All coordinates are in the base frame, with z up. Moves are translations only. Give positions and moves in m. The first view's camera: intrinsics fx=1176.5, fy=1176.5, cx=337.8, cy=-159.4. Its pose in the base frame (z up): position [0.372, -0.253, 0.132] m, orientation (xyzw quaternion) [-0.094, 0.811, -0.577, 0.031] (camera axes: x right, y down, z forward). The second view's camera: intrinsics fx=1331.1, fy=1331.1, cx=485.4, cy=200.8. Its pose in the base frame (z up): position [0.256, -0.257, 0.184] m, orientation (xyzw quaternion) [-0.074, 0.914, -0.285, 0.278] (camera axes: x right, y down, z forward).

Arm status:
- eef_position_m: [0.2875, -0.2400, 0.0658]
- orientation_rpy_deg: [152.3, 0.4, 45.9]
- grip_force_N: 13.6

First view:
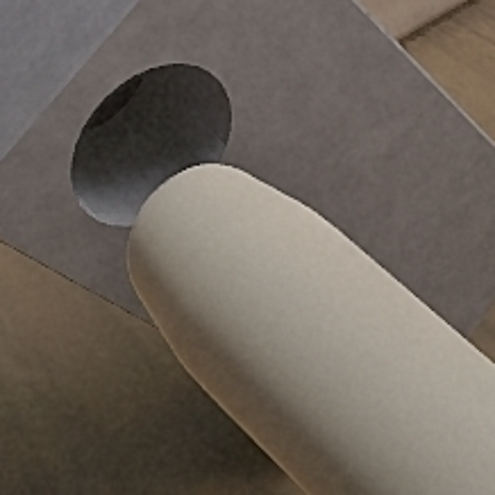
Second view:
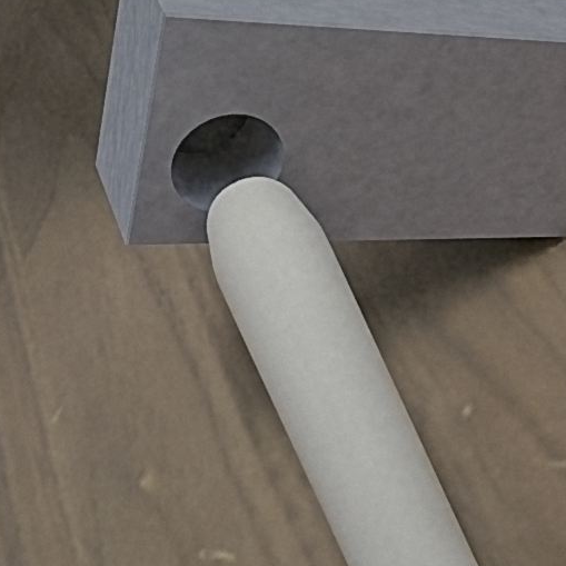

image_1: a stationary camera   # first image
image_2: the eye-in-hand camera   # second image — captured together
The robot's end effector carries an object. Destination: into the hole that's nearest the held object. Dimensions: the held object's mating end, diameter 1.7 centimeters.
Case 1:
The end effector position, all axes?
[0.2875, -0.2400, 0.0658]
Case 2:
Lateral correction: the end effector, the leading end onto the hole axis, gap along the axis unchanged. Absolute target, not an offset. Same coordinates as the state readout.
[0.2866, -0.2410, 0.0694]
